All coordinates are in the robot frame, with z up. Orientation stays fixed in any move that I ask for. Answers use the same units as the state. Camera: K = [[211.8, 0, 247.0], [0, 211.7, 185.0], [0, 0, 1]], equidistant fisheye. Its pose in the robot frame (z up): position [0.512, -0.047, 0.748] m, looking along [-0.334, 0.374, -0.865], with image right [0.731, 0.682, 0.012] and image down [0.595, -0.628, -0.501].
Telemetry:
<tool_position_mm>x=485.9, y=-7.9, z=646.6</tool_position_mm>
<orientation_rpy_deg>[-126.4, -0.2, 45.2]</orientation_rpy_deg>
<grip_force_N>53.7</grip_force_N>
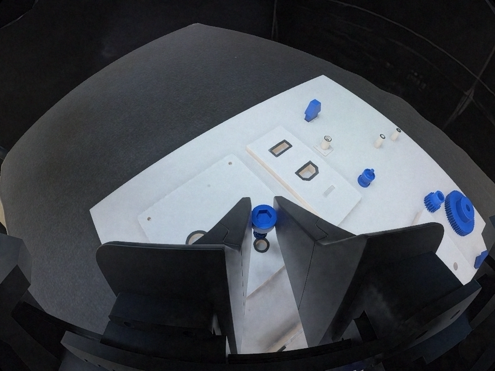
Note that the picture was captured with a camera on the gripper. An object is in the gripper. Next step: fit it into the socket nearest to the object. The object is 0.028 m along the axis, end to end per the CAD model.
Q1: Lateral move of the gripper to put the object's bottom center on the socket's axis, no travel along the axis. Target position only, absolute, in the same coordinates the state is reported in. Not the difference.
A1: x=487.0, y=-3.4, z=646.6
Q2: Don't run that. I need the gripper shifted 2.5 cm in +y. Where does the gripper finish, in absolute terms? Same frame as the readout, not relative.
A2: x=485.9, y=17.1, z=646.6
